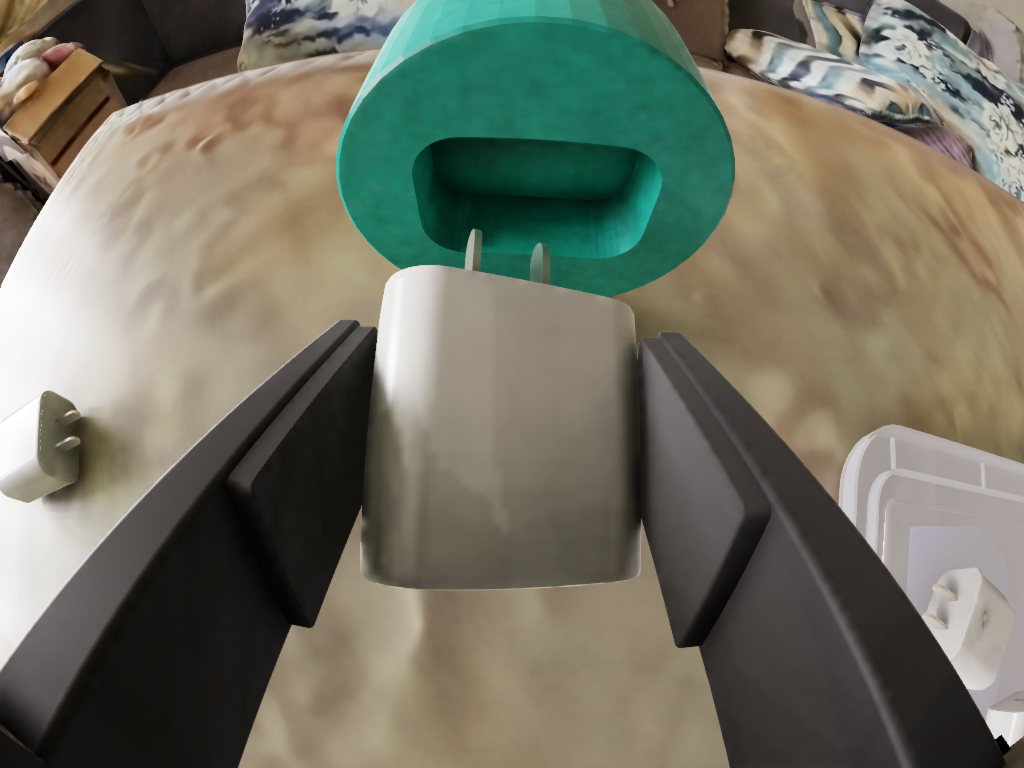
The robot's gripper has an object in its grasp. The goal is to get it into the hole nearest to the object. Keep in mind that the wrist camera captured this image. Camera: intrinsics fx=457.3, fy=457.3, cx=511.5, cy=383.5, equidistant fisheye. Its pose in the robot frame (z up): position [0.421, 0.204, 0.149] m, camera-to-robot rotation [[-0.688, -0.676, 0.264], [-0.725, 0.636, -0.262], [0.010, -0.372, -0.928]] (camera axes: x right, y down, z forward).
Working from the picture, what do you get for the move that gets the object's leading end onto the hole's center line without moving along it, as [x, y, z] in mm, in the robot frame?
[-3.7, -3.6, 0.0]
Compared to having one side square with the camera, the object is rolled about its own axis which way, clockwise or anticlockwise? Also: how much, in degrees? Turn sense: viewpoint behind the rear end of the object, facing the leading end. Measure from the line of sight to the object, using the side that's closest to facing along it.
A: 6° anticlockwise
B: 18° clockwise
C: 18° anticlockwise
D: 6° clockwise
B
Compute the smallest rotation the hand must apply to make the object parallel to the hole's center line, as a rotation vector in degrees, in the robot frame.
[5, 5, 0]
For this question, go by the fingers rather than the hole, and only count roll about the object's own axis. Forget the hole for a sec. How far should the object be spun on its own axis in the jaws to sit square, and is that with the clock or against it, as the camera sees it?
19 degrees against the clock
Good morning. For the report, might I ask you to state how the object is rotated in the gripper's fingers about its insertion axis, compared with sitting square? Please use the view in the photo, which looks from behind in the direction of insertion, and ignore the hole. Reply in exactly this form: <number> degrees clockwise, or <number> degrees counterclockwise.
19 degrees clockwise
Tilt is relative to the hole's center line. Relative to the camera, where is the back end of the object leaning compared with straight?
Away from the camera
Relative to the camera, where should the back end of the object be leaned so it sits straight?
Toward the camera
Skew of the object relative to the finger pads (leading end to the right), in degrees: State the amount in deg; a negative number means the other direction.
-1
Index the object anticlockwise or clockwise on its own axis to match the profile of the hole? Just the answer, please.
anticlockwise
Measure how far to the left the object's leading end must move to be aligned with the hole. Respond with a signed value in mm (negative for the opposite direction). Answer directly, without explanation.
-5
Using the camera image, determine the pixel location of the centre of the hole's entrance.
(535, 204)
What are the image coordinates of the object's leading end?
(507, 238)
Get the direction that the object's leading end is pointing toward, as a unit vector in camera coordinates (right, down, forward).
[0.03, -0.96, 0.26]
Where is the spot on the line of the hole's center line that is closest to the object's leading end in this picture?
(535, 239)
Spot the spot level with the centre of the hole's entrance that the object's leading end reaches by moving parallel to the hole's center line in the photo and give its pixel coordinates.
(509, 203)
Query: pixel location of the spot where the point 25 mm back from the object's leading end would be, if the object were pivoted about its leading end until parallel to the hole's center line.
(502, 360)
